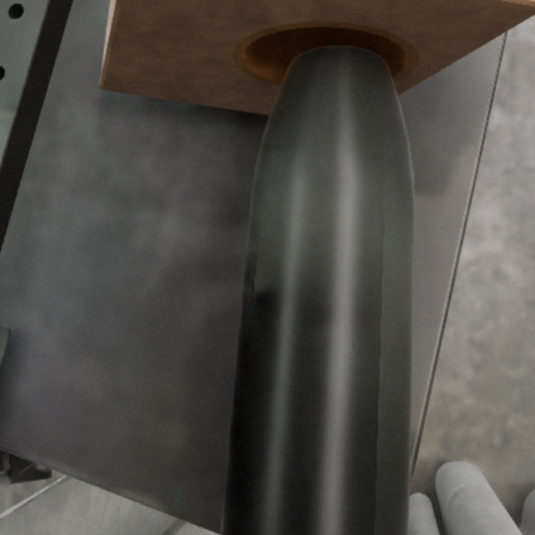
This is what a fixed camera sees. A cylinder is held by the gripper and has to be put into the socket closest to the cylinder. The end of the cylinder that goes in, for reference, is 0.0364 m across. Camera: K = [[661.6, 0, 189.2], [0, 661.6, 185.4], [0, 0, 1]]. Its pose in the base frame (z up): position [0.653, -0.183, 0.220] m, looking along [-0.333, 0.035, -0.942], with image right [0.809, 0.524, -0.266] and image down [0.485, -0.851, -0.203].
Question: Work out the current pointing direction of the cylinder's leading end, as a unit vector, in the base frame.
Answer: [-0.47, 0.88, -0.07]
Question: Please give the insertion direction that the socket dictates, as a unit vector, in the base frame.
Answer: [-0.46, 0.89, 0.00]
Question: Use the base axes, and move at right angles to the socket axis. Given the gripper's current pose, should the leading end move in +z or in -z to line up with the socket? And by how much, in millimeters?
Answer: -z, 0.2 mm
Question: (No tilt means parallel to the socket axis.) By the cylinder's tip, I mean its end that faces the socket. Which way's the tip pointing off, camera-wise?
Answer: Away from the camera.
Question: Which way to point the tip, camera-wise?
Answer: Toward the camera.
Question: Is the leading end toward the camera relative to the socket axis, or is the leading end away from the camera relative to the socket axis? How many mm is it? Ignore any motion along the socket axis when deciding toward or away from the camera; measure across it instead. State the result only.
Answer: Toward, 0.6 mm
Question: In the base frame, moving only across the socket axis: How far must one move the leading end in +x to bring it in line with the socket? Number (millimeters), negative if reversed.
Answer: -3.5
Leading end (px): x=338, y=65
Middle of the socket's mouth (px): x=323, y=61
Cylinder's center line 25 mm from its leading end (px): x=333, y=157
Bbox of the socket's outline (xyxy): [243, 27, 407, 88]
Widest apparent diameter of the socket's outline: 164 px
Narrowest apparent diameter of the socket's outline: 62 px
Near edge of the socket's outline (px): x=324, y=26
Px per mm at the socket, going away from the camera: 1.5
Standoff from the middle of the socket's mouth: 1.1 mm
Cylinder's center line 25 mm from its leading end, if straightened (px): x=332, y=159
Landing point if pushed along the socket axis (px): x=338, y=61
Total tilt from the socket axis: 4.2°
